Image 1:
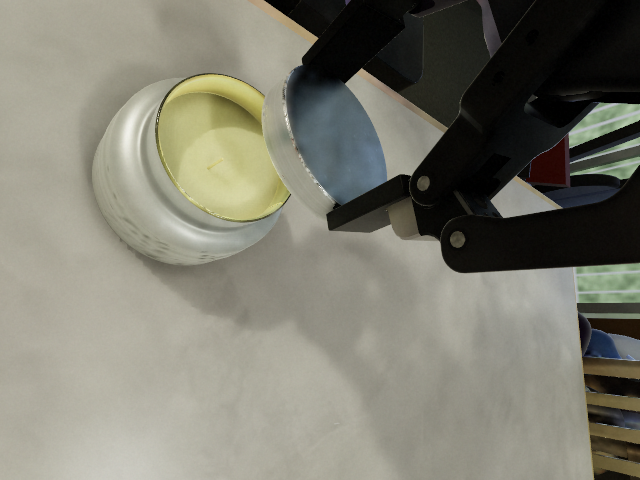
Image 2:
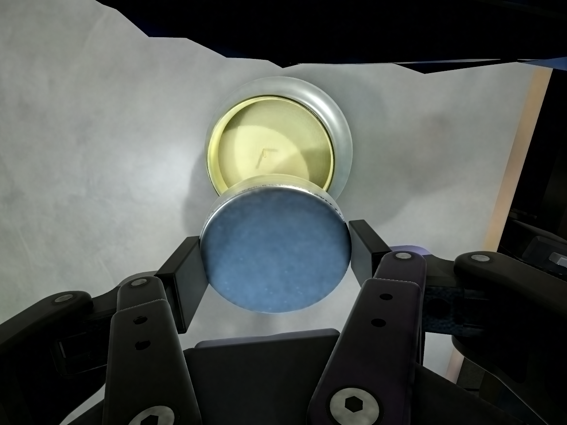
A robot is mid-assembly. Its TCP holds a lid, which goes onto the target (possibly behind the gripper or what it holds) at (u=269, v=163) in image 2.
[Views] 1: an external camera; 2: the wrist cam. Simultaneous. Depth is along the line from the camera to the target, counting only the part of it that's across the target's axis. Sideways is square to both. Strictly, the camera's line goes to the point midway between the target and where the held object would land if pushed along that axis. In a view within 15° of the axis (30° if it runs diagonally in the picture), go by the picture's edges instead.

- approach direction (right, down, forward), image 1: [-0.63, 0.14, 0.76]

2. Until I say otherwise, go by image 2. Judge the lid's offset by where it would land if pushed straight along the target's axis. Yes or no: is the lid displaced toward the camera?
No

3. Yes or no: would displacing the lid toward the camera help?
Yes
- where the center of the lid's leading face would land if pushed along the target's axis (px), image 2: (278, 232)
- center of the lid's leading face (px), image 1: (320, 152)
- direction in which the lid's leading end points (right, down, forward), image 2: [-0.04, -0.44, 0.90]
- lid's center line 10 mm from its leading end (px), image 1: (338, 141)
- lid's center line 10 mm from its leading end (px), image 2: (275, 253)

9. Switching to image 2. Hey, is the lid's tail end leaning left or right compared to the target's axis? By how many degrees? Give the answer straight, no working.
right, 12 degrees

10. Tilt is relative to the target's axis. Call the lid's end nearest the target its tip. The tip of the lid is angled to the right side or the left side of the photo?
It is angled to the left side.
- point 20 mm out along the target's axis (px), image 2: (261, 171)

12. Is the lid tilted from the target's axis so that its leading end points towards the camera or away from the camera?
towards

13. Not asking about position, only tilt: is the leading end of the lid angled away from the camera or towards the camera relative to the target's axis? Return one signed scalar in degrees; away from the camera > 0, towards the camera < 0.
-4
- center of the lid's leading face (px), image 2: (275, 240)
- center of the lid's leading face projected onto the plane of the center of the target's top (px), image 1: (305, 160)
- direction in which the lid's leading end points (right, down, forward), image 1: [-0.74, 0.27, 0.62]

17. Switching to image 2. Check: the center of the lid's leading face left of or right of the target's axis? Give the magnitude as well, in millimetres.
right, 19.5 mm

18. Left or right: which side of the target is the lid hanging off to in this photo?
right
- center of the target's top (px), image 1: (236, 147)
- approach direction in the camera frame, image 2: [0.12, -0.29, 0.95]
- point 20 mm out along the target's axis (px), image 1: (262, 127)
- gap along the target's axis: 11.0 mm

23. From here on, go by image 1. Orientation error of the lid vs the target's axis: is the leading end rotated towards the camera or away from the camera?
towards
